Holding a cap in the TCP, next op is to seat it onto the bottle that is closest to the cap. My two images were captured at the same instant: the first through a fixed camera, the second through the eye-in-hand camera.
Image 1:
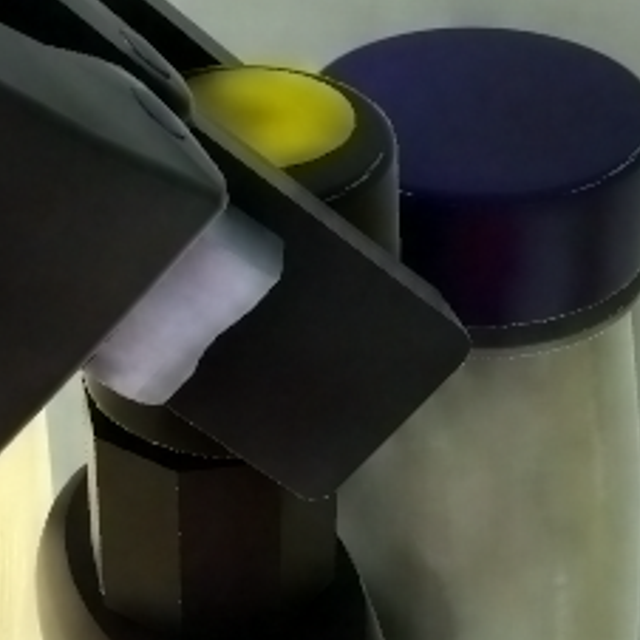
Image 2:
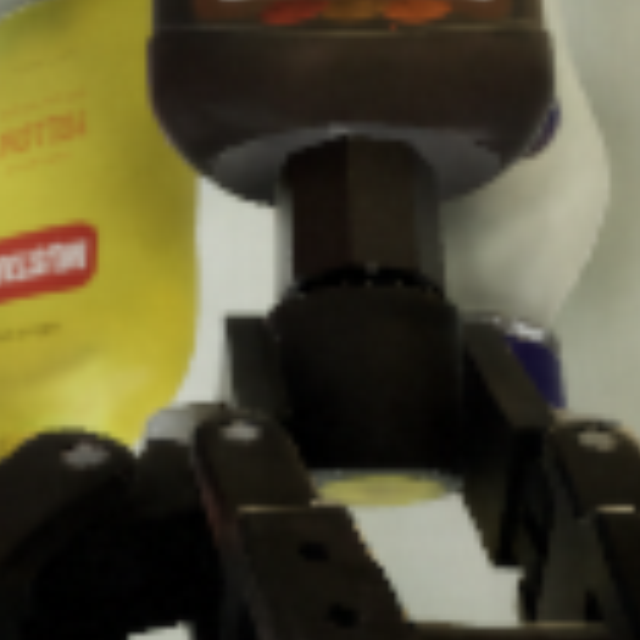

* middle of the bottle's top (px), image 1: (208, 392)
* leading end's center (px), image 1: (241, 364)
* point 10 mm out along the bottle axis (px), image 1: (207, 309)
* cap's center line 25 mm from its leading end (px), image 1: (243, 142)
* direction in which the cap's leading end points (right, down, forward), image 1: [0.02, 0.77, 0.63]
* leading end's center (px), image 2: (359, 323)
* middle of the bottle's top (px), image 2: (361, 300)
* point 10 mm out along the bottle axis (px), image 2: (364, 360)
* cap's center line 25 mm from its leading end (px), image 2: (368, 481)
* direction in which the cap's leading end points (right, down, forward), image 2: [0.00, -0.90, 0.44]
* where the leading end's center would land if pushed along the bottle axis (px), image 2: (359, 309)
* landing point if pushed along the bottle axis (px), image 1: (242, 384)

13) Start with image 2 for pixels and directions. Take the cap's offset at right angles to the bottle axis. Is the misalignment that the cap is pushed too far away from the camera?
Yes
